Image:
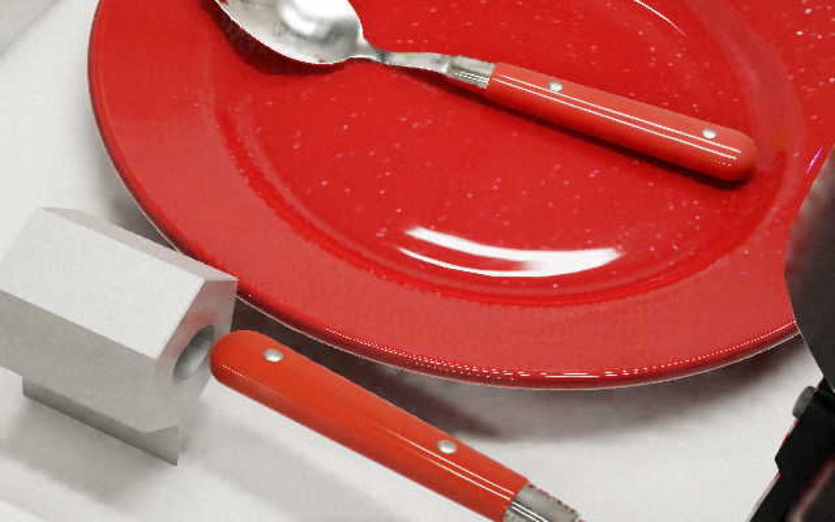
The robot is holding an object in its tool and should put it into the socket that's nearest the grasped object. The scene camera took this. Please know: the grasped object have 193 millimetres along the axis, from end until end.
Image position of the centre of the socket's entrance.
x=193, y=354
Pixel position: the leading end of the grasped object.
x=215, y=345
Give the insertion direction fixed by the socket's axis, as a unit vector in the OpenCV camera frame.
[-0.90, -0.38, 0.23]
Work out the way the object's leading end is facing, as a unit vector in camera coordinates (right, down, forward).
[-0.85, -0.40, 0.35]
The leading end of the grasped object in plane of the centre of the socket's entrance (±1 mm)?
yes
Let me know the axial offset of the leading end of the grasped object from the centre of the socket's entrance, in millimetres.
0.4 mm
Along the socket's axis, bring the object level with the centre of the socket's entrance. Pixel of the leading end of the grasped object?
x=214, y=344
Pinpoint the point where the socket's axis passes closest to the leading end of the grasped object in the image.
x=195, y=355
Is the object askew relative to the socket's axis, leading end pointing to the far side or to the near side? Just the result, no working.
far side
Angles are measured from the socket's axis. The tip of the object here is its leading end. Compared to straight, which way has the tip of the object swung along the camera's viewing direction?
Away from the camera
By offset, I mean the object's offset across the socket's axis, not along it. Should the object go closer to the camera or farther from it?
Closer
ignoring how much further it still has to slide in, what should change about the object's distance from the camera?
make it closer
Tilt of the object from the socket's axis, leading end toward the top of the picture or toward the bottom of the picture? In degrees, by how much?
up, 3°
